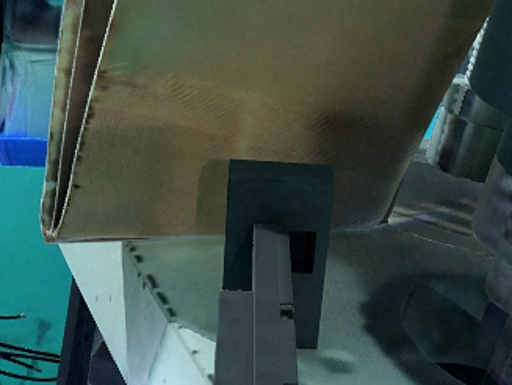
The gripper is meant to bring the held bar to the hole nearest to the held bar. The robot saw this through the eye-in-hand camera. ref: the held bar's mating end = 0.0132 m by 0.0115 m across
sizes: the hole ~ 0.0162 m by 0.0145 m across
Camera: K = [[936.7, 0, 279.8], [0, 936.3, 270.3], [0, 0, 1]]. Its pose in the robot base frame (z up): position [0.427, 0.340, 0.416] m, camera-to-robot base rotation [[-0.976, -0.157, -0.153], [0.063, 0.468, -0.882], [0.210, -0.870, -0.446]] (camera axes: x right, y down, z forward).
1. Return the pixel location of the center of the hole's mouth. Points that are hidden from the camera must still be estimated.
[294, 252]

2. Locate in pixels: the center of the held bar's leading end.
[270, 240]

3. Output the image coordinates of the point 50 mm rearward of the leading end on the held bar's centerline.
[272, 324]

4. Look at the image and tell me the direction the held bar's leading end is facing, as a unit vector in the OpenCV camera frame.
[-0.02, -0.52, 0.86]

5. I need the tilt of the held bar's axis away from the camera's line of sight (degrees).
29°

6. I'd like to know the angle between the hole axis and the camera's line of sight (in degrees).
26°

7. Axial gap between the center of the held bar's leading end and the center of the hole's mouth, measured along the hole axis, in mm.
5 mm

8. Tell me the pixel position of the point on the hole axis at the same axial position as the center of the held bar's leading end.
[294, 258]

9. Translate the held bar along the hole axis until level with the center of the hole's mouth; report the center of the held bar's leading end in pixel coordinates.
[269, 235]

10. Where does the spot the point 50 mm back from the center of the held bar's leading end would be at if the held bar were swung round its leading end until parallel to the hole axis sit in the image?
[271, 314]

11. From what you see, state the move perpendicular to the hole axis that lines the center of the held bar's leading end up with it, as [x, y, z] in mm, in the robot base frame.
[-9.6, 0.4, -4.7]

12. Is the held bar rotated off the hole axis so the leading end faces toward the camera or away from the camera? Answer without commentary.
Toward

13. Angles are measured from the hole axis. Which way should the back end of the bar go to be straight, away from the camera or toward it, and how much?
Toward the camera, 4 degrees.

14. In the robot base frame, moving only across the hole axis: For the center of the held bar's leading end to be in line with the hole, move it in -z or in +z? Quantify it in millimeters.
-z, 5 mm

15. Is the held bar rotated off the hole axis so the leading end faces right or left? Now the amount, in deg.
0°

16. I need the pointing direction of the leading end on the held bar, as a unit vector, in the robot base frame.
[-0.03, -1.00, 0.06]

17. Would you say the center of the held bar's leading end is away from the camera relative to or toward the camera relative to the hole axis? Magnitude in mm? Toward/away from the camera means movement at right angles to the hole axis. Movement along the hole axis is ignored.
Toward, 7 mm

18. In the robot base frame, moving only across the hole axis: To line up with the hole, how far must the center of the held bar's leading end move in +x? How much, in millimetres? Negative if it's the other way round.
-10
